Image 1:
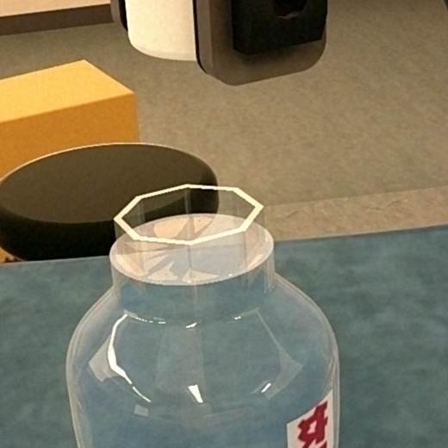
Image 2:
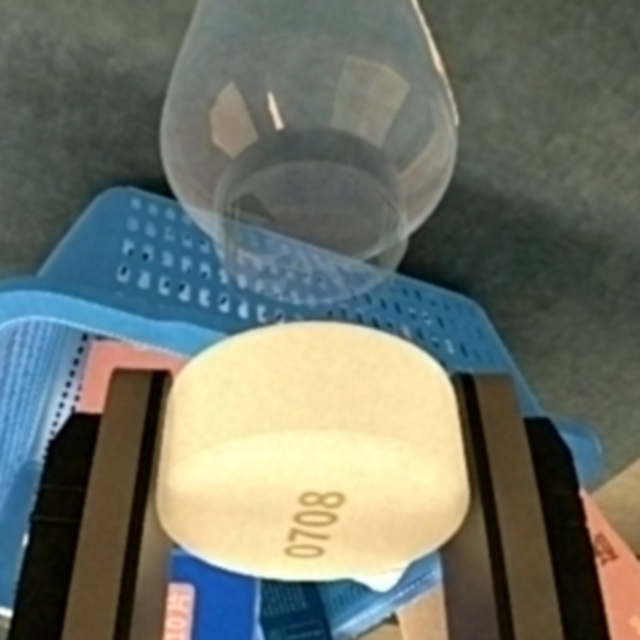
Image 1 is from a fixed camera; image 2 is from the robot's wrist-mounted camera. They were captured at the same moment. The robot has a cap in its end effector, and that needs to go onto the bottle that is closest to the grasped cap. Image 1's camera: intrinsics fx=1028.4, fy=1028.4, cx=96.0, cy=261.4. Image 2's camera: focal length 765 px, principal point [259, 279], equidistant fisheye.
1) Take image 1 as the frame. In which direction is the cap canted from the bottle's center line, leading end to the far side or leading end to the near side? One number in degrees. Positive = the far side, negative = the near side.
1
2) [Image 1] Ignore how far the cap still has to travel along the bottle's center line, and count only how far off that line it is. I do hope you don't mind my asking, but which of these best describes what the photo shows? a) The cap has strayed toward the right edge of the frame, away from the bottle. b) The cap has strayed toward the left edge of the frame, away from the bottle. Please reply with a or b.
a
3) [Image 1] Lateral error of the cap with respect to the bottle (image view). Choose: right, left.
Right
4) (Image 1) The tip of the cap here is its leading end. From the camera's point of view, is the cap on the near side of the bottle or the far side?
The far side.
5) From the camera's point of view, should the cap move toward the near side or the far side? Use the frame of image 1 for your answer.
Toward the near side.
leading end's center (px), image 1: [222, 36]
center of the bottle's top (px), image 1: [188, 212]
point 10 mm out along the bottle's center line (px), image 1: [184, 167]
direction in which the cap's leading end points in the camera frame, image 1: [0.11, 0.89, 0.44]
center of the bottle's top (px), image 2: [310, 270]
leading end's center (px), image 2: [311, 408]
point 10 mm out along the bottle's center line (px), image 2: [311, 316]
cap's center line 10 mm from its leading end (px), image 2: [312, 478]
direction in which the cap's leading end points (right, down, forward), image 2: [0.03, -0.72, 0.69]
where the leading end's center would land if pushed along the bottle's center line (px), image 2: [309, 223]
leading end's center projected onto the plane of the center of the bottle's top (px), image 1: [232, 199]
